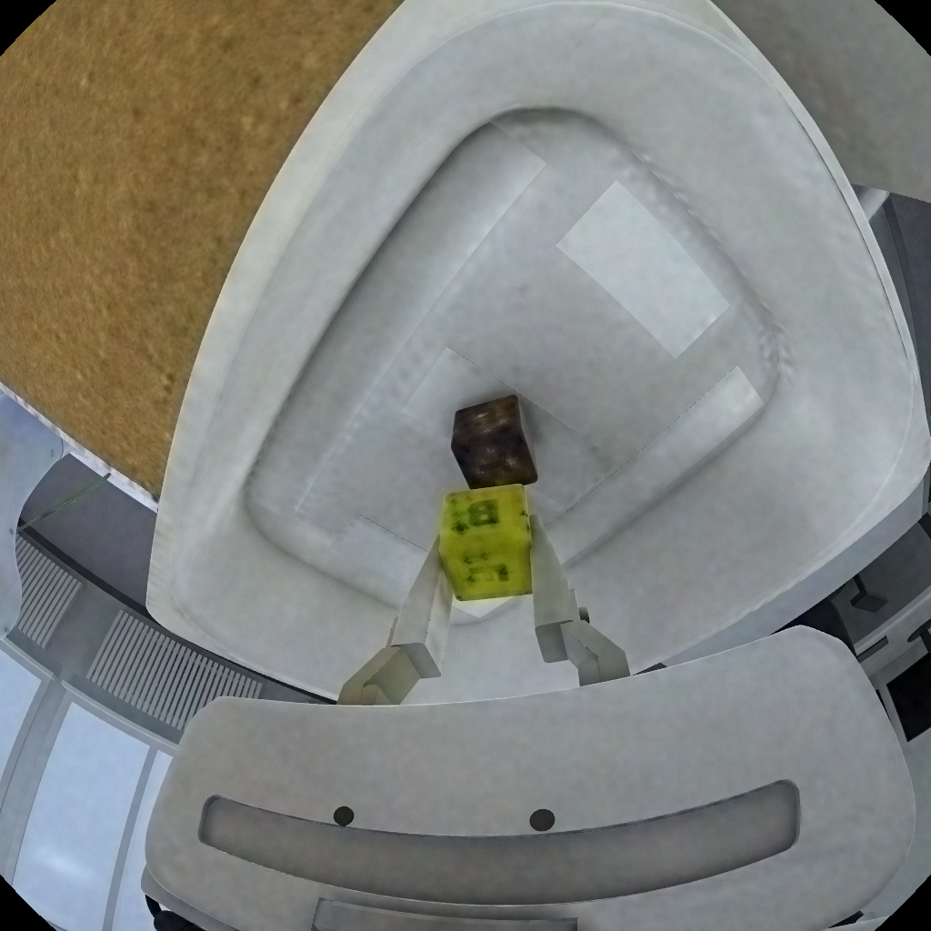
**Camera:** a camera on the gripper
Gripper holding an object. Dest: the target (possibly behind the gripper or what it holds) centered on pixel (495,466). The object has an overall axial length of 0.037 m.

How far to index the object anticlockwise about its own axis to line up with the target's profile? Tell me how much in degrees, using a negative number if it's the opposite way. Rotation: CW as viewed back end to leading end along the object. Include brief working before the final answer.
Across its leading end, its midline runs from [452, 519] to [527, 510]
Matched to the target, that would run from [453, 523] to [526, 505]
So it's rolled about 9° clockwise
So: 9
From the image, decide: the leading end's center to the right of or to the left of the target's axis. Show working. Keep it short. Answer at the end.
Leading end at [489, 515], target at [495, 466]
Gap along the axis ≈ 24.3 mm
Pushed straight on, it lands at [489, 482]
Its miss has a component of 6.6 px to the left
Scale that way ≈ 1.97 px/mm
Offset = 6.6 / 1.97 = 3.4 mm
So: Left
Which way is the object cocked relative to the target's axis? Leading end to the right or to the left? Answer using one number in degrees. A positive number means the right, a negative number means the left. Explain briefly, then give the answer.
Leading end at [489, 515]
30 mm back along its center line: [490, 563]
If it were straight, that would be at [489, 564]
The difference has a component of 1.3 px to the right
At about 2.37 px/mm, that's 1.3 / 2.37 = 0.5 mm
Its back end leans asin(0.5 / 30) = 1° that way, so its leading end points to the left
So: -1
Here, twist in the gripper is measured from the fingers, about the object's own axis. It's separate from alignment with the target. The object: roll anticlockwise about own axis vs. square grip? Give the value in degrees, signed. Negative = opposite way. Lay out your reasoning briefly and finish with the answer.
Across its leading end, its midline runs from [452, 519] to [527, 510]
Square in the fingers, that would run from [453, 522] to [526, 507]
So it's rolled about 6° clockwise
So: -6
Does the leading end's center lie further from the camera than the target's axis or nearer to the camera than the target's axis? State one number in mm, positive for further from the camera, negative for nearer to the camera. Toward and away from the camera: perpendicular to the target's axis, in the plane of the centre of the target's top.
10.4
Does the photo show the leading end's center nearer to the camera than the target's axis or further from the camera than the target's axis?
Further
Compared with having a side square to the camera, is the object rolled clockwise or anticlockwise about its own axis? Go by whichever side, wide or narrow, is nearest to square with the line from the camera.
Anticlockwise
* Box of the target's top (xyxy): [450, 428, 538, 499]
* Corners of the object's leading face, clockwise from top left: [444, 491], [523, 480], [530, 536], [459, 544]
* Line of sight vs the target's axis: 37 degrees
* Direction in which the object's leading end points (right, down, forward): [0.03, -0.59, 0.81]
